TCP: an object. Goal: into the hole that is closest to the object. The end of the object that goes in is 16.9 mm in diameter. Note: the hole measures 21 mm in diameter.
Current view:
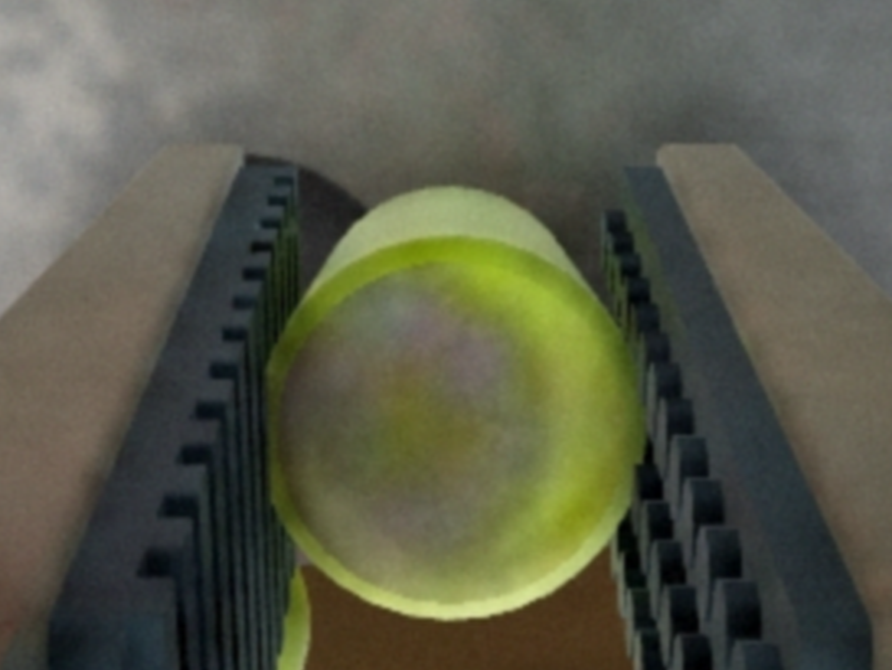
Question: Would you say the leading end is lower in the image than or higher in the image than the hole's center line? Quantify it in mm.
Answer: 0.3 mm higher

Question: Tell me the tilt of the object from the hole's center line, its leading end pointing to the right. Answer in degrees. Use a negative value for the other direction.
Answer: 0

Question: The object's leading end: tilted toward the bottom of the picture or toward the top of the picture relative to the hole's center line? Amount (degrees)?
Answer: 1° up

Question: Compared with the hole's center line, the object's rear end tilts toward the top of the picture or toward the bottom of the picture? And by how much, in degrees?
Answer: 1° down
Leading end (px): (448, 321)
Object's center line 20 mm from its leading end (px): (449, 373)
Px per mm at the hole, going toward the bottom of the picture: 15.9
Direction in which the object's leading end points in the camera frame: [0.01, -0.25, 0.97]
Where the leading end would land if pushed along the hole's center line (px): (448, 320)
